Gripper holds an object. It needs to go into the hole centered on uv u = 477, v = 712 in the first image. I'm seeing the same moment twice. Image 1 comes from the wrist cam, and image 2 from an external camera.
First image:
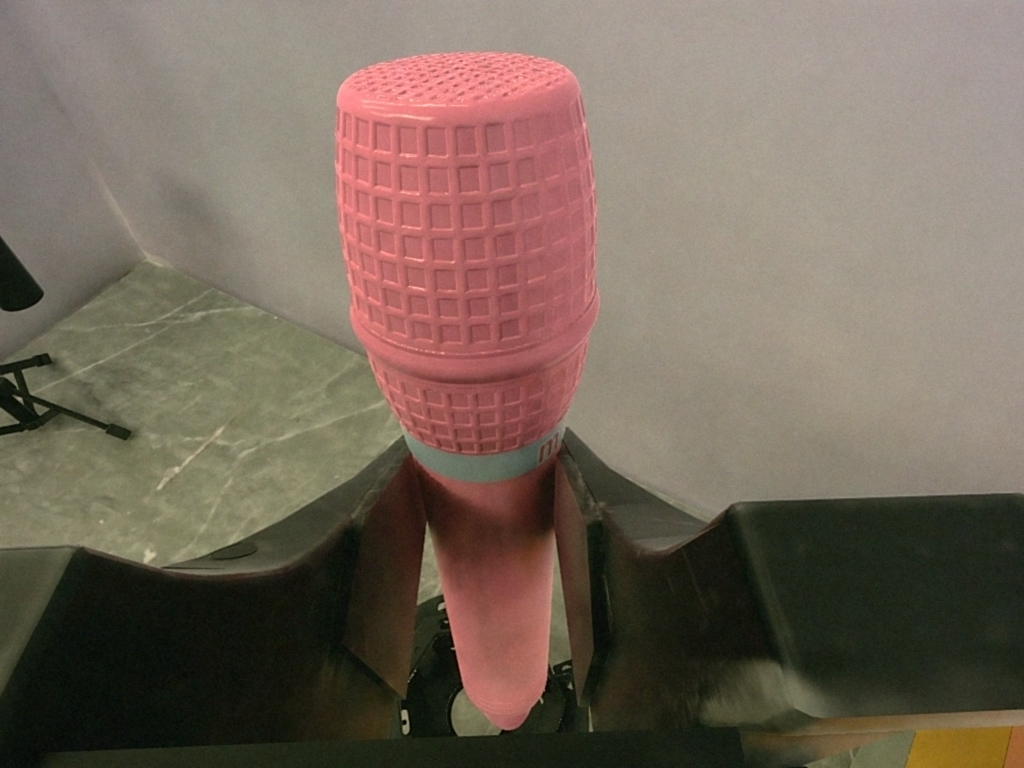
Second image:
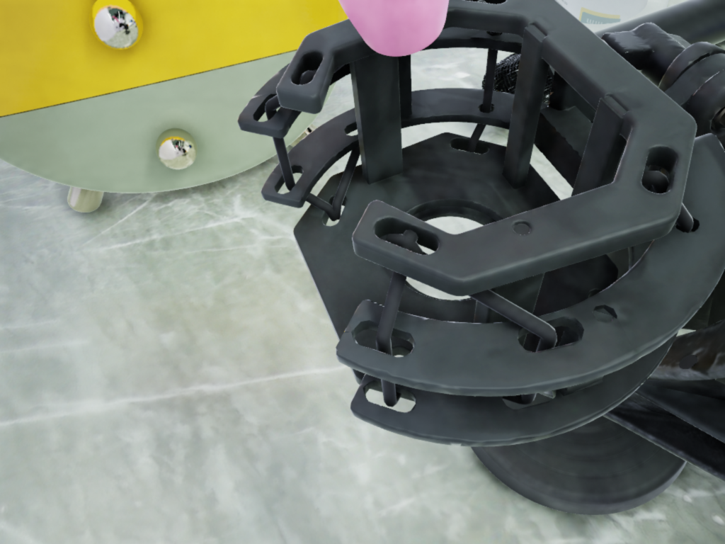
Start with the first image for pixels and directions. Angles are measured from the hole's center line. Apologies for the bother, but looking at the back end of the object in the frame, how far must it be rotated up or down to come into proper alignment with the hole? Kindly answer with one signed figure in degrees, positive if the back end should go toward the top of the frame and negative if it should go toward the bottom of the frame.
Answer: -13°

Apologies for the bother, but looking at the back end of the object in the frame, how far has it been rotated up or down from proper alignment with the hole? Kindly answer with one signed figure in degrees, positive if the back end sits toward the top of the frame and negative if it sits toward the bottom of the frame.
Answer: +13°

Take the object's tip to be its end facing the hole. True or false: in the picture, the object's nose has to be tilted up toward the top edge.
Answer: True

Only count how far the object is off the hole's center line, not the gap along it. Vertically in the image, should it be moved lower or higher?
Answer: Higher

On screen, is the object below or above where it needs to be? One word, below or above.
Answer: below

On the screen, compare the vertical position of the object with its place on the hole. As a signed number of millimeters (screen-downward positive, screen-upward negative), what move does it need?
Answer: -5 mm

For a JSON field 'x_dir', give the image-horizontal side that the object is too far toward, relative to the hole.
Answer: right
